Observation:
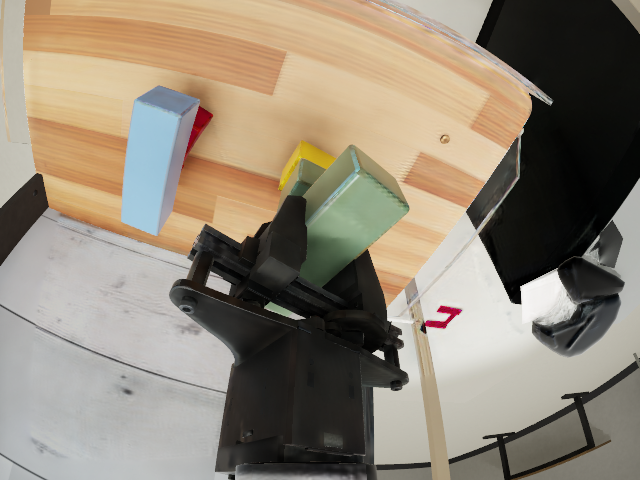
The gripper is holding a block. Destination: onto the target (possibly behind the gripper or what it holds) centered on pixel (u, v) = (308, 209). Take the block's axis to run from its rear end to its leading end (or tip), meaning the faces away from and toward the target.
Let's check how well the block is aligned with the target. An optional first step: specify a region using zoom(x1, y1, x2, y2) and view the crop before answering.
zoom(210, 40, 460, 290)
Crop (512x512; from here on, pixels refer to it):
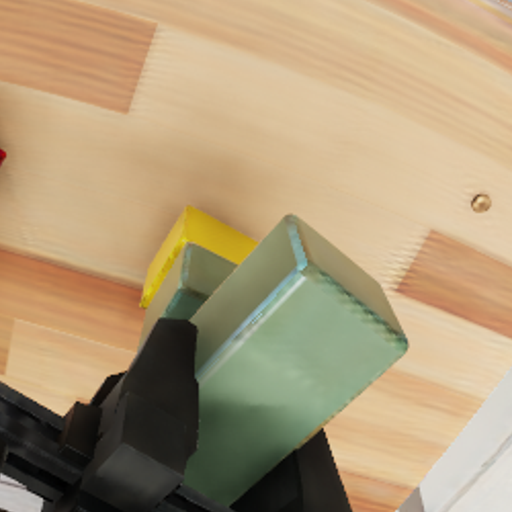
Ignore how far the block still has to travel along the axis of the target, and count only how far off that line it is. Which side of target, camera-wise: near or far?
Near.
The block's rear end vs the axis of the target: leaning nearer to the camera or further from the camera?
nearer
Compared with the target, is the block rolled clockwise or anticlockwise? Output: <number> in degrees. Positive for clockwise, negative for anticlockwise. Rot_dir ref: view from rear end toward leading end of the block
14
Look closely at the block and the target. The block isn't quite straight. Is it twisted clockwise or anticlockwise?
clockwise
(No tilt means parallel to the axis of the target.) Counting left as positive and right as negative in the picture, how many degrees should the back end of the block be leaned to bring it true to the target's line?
3°
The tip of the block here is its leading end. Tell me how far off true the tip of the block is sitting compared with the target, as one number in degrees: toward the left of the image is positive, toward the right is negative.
3°
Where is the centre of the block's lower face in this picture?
(216,372)
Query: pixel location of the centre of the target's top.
(201,348)
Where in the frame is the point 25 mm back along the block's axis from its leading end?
(220,437)
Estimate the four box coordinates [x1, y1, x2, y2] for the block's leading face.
[74, 207, 382, 496]
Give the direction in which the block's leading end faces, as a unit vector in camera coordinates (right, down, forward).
[-0.04, -0.61, 0.79]
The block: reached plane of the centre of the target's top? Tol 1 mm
no
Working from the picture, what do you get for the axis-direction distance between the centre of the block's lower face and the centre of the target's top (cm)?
1.79 cm
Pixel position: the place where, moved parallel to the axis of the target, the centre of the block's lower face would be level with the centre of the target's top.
(218,331)
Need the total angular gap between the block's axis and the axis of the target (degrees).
5 deg
